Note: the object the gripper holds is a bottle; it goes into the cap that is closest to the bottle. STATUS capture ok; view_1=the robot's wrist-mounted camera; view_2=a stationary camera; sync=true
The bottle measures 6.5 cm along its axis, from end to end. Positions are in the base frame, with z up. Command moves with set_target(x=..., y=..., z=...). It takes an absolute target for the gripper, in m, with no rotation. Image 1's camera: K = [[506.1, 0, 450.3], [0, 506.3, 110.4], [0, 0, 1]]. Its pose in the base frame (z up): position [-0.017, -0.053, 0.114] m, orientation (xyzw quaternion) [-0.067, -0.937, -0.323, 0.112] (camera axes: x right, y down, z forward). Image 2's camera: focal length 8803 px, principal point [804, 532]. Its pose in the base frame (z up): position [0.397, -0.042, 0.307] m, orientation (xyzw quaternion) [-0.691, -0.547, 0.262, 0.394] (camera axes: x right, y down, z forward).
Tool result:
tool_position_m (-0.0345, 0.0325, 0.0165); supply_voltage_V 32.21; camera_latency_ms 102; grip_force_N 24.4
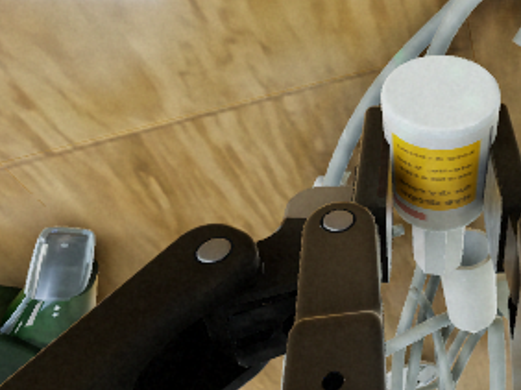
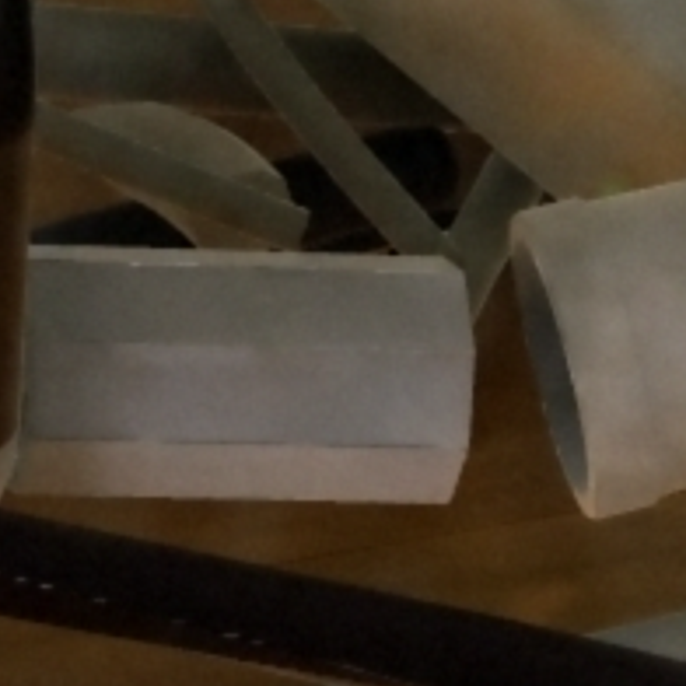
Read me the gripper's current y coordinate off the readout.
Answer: 0.0325 m
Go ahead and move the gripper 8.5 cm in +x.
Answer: set_target(x=0.0505, y=0.0325, z=0.0165)
